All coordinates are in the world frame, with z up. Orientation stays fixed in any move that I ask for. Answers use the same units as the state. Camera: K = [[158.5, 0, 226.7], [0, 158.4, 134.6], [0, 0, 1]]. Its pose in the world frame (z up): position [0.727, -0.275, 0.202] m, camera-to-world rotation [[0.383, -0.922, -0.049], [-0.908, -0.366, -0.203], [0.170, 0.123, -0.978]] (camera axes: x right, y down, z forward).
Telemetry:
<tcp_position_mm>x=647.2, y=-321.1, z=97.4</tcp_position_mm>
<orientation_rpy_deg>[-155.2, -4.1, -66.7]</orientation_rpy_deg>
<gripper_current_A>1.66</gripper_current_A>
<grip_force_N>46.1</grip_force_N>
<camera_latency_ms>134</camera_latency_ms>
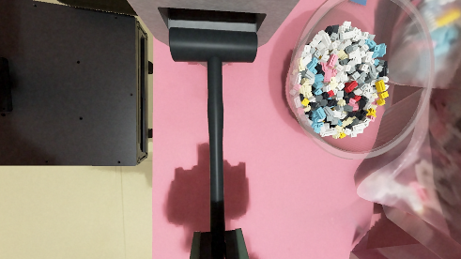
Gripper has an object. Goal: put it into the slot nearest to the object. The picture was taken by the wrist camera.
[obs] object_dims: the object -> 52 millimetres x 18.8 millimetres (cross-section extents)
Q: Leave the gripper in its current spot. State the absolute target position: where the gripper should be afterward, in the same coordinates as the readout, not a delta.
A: x=647.2, y=-321.1, z=97.4

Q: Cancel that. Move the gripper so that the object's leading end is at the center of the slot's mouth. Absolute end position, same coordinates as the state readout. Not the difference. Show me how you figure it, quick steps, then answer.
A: Now at x=647.2, y=-321.1, z=97.4
Move by x=0.3, y=1.0, z=7.0
x: 647.2 + 0.3 = 647.5
y: -321.1 + 1.0 = -320.1
z: 97.4 + 7.0 = 104.4
Answer: x=647.5, y=-320.1, z=104.4
